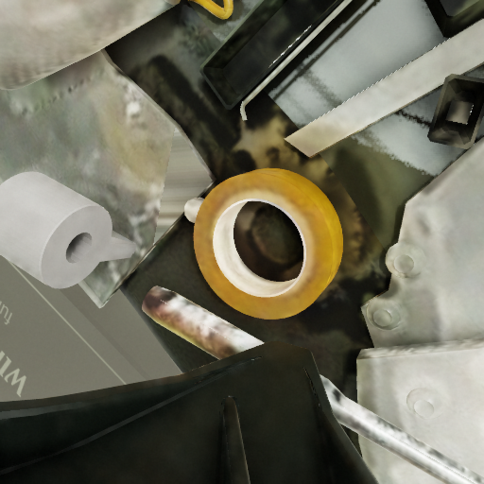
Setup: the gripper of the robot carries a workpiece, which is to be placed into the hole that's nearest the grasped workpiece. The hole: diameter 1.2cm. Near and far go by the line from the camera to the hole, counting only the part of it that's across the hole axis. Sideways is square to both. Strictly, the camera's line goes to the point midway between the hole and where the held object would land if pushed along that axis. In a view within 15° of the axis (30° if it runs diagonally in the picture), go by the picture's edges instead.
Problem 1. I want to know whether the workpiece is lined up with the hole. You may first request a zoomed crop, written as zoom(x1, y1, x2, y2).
zoom(0, 180, 260, 440)
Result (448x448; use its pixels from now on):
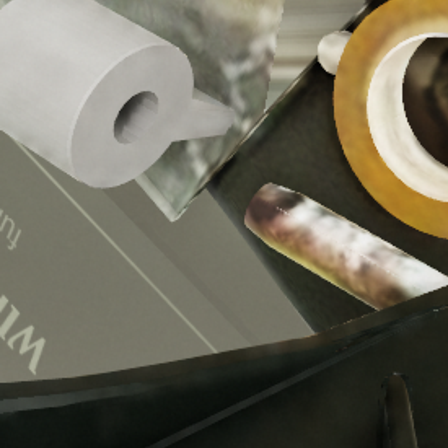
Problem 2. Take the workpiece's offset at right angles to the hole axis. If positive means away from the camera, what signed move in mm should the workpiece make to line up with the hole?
+4.0 mm
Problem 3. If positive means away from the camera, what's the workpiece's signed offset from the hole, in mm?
-4.0 mm
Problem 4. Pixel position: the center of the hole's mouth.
(136, 117)
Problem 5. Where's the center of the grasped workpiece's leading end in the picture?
(260, 205)
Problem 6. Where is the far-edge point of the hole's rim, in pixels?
(151, 126)
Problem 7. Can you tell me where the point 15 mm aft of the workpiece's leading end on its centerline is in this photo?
(328, 244)
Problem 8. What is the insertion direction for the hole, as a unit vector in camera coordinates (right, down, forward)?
[-0.84, -0.44, 0.31]
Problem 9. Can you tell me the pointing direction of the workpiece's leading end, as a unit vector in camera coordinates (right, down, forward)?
[-0.85, -0.42, 0.31]
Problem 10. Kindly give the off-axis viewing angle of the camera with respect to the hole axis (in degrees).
55
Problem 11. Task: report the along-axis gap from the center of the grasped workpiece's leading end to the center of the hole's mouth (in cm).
3.49
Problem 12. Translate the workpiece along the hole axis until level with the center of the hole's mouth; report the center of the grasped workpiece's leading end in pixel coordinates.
(120, 119)
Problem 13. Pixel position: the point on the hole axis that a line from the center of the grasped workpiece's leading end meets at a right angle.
(273, 200)
